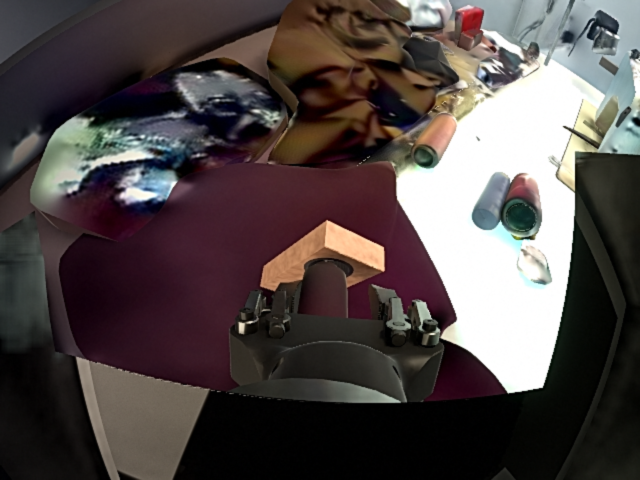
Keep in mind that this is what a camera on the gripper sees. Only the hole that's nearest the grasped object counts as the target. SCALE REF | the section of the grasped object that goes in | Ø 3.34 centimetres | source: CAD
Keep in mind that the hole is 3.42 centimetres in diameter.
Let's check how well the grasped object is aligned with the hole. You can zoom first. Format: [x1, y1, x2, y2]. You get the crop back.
[240, 220, 380, 360]
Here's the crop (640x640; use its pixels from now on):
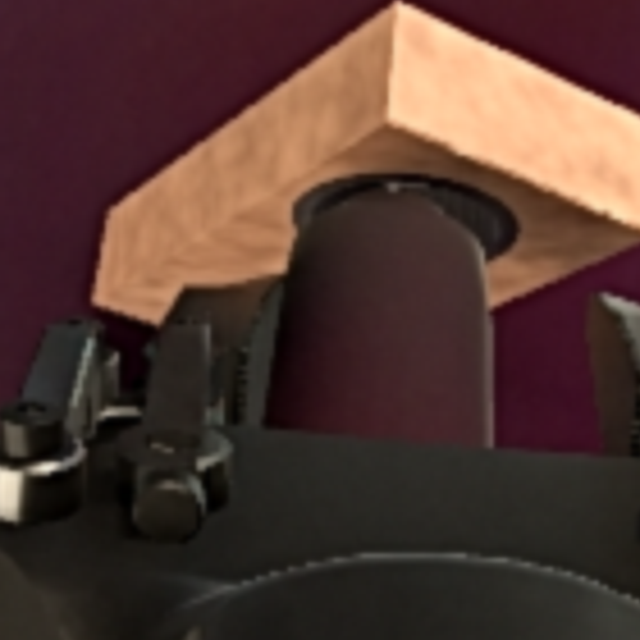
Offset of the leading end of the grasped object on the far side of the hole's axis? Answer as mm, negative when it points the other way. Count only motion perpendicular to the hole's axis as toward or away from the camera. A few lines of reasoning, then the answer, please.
Leading end at [391, 219], hole at [404, 226]
Gap along the axis ≈ 6.6 mm
Pushed straight in, it lands at [394, 184]
Its miss has a component of 40.2 px to the near side
Scale that way ≈ 2.53 px/mm
Offset = 40.2 / 2.53 = 15.9 mm
Final answer: -15.9
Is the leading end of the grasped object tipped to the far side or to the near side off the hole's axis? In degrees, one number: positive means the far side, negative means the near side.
13
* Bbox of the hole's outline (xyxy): [310, 182, 500, 265]
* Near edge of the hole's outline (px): [408, 182]
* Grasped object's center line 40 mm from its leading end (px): [374, 424]
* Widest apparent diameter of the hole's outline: 190 px
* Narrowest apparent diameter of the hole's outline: 82 px
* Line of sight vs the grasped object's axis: 51 degrees
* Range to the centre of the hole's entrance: 26.0 cm
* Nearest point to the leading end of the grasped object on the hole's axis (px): [402, 259]
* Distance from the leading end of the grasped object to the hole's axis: 16.1 mm
